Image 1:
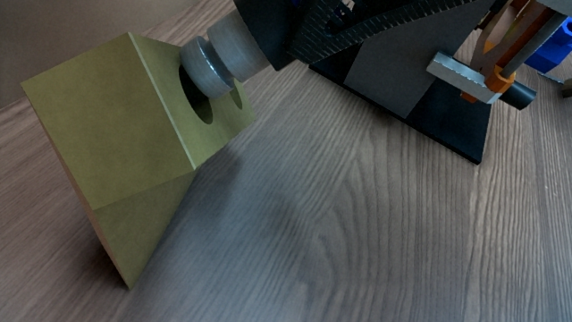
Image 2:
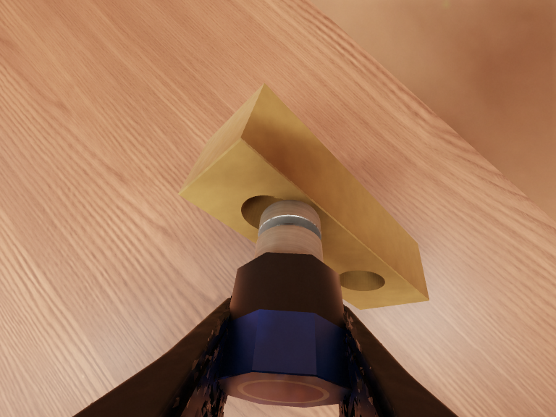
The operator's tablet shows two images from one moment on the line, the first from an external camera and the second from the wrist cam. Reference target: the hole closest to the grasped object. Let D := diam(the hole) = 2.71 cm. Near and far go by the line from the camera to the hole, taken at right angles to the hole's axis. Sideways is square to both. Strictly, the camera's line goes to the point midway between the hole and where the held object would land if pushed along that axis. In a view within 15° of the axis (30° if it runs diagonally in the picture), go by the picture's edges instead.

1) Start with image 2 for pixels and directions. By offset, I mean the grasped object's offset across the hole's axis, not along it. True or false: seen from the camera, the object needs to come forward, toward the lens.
False

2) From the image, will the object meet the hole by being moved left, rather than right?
Yes

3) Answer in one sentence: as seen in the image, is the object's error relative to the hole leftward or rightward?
Its error is rightward.

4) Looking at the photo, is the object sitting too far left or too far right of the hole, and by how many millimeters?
Too far right, 9 mm

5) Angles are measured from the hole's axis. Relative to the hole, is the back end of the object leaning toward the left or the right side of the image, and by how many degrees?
Toward the right side, 5 degrees

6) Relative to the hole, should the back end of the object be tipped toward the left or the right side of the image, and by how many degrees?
Toward the left side, 5 degrees

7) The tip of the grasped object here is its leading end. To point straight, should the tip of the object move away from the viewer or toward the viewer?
toward
